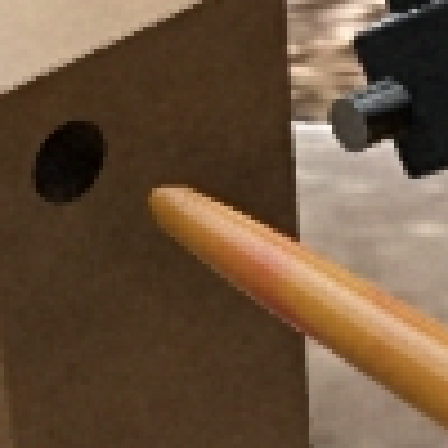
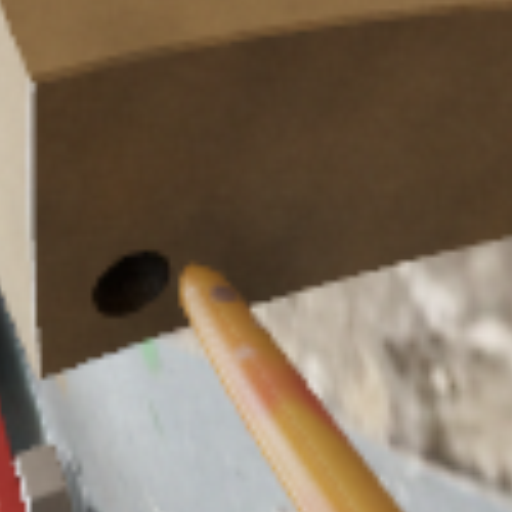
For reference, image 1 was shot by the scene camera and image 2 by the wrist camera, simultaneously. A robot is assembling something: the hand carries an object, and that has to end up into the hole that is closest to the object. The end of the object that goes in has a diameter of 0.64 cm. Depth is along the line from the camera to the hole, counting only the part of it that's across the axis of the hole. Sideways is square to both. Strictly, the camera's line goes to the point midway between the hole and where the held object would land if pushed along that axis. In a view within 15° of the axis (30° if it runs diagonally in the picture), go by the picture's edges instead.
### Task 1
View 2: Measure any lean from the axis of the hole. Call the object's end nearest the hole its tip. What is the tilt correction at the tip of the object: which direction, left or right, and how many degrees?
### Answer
Right, 3°

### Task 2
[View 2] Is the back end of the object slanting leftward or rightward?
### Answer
It slants rightward.

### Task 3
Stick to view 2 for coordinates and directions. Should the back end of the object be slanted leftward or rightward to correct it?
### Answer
It should be slanted leftward.

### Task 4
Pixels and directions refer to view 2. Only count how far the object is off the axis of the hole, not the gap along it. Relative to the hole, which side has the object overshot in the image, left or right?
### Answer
Right

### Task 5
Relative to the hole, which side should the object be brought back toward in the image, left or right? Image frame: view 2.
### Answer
Left

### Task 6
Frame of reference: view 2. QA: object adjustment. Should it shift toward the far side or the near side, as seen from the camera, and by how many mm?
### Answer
Far side, 3.7 mm

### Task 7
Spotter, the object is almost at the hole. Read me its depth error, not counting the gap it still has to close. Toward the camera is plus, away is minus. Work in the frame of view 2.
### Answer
+3.7 mm
